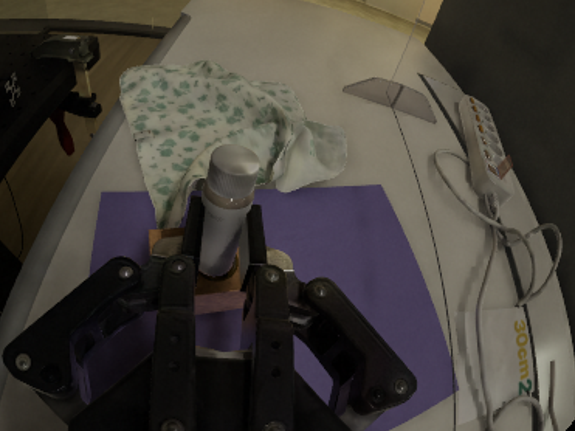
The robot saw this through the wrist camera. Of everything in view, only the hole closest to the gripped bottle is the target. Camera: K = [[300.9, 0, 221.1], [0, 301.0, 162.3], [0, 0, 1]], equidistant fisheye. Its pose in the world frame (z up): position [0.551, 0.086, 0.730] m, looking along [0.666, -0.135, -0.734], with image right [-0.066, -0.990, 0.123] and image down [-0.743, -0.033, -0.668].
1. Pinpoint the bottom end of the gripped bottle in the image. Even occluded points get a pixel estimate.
(212, 260)

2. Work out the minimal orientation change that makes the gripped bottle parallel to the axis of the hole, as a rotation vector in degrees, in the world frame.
[-2, -9, 0]

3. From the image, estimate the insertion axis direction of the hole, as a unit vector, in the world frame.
[0.00, 0.00, -1.00]

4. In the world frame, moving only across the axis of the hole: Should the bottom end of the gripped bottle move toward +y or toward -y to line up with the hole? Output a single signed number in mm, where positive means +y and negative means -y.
-4.5

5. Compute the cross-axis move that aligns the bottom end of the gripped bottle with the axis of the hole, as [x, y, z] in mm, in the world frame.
[7.9, -4.5, 0.0]

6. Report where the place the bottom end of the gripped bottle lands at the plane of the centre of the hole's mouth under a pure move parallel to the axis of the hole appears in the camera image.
(210, 271)

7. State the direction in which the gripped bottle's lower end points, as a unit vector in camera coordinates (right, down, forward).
[-0.14, 0.77, 0.62]

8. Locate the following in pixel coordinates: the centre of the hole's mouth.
(216, 260)

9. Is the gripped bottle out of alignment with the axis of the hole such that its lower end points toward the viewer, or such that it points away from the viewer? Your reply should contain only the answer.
Toward

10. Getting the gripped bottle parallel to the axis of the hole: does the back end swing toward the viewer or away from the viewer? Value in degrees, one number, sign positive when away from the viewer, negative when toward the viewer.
-9

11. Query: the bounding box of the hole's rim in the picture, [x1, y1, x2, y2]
[196, 243, 236, 279]

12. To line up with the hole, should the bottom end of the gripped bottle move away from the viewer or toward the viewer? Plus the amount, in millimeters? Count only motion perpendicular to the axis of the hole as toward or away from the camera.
8.8 mm away

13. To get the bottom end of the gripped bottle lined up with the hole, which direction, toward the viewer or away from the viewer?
Away

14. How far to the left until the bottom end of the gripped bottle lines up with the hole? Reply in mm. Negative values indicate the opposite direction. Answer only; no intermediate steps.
-2.1

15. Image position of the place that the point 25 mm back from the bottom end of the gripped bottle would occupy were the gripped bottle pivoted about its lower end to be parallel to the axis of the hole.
(217, 241)

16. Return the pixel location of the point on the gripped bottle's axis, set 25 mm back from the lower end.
(218, 235)

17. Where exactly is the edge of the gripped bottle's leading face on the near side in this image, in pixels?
(208, 276)
